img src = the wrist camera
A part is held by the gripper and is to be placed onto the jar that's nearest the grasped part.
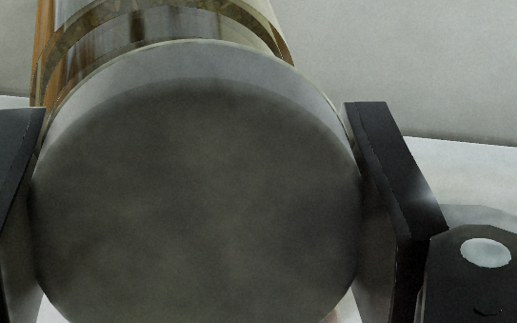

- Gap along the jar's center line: 8.4 mm
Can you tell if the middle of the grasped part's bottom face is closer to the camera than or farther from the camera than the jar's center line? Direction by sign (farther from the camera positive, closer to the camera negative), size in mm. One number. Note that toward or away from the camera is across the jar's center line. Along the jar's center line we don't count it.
0.4
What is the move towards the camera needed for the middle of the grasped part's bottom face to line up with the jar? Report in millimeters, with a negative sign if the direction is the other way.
0.4
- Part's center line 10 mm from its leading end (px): [198, 225]
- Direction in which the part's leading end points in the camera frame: [-0.07, -0.47, 0.88]
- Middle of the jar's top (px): [174, 152]
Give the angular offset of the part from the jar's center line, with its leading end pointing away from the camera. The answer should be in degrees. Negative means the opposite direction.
9
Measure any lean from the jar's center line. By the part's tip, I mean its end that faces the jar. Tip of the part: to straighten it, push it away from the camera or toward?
Toward
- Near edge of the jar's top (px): [154, 38]
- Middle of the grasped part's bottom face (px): [197, 186]
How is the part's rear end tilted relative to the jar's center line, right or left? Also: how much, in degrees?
Left, 5°
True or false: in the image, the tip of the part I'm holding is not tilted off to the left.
True
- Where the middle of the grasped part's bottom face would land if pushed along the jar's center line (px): [191, 152]
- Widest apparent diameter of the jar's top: 263 px
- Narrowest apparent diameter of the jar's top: 210 px
